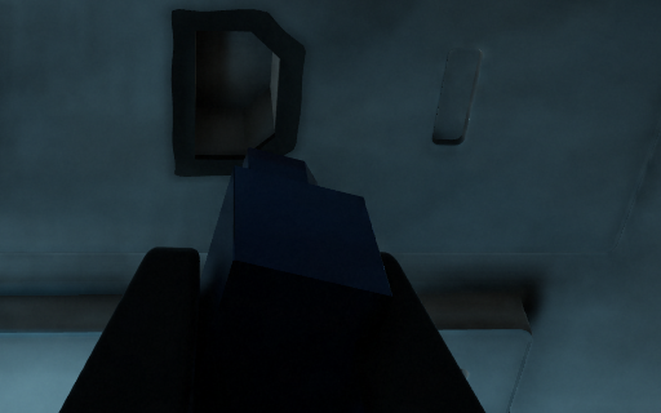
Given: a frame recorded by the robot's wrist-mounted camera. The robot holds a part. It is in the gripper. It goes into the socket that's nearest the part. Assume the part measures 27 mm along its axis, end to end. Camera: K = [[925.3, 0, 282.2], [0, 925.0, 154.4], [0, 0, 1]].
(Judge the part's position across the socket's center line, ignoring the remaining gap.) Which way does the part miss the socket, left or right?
right
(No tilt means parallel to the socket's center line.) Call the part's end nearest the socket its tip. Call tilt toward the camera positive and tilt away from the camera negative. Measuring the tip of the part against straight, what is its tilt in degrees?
-14°
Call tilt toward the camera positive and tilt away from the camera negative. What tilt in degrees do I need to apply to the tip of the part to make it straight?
+14°
